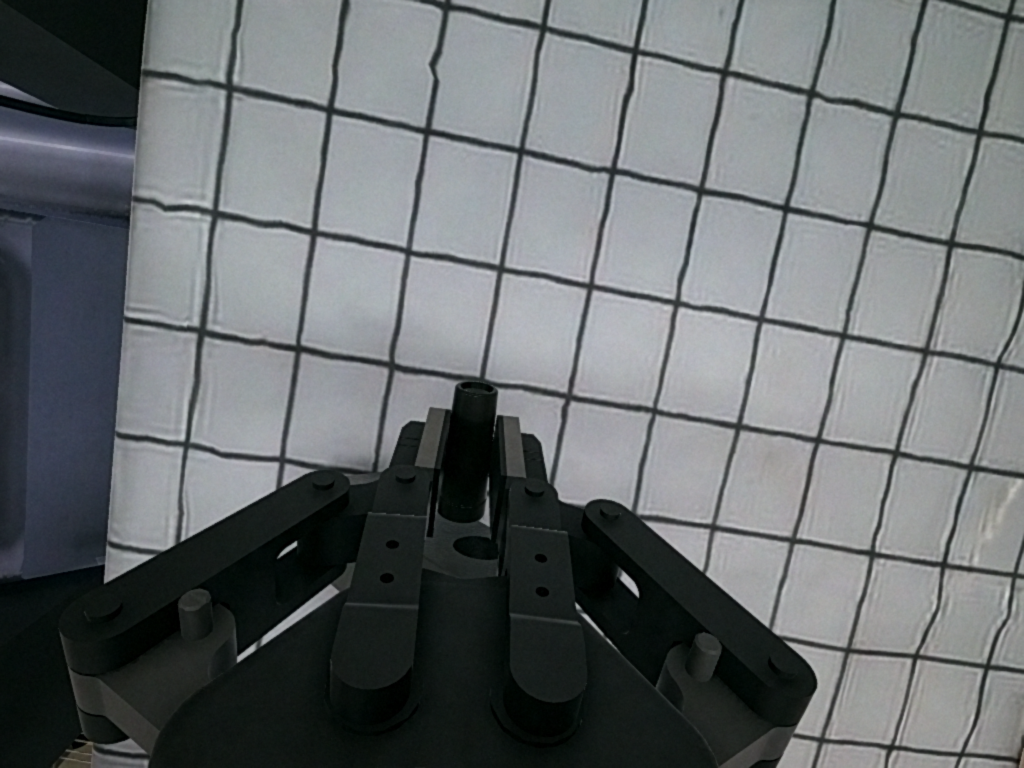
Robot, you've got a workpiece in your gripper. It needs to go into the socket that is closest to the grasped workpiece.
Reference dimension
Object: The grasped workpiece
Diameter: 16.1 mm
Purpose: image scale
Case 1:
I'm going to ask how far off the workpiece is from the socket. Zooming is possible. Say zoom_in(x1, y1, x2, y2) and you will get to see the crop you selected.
zoom_in(310, 280, 600, 570)
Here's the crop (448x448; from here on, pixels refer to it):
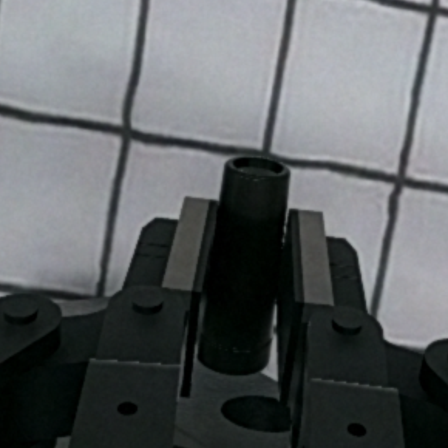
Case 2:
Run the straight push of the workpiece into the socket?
No. Tilt the workpiece's back end 10° away from the camera, pivoting on its leading end. Move the workpiece 8.1 mm right and 10.2 mm towards the camera. Then guide it straight in.
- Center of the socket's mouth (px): [264, 413]
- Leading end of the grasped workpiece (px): [232, 356]
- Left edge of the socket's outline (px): [220, 407]
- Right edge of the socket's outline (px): [307, 418]
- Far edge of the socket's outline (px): [265, 396]
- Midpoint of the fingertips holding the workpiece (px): [247, 261]
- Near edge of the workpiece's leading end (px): [229, 376]
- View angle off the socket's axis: 67°
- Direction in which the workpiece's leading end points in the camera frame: [-0.14, 0.94, 0.30]
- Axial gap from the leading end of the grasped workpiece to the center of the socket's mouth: 7.4 mm
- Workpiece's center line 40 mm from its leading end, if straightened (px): [256, 174]
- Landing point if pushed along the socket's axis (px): [228, 389]
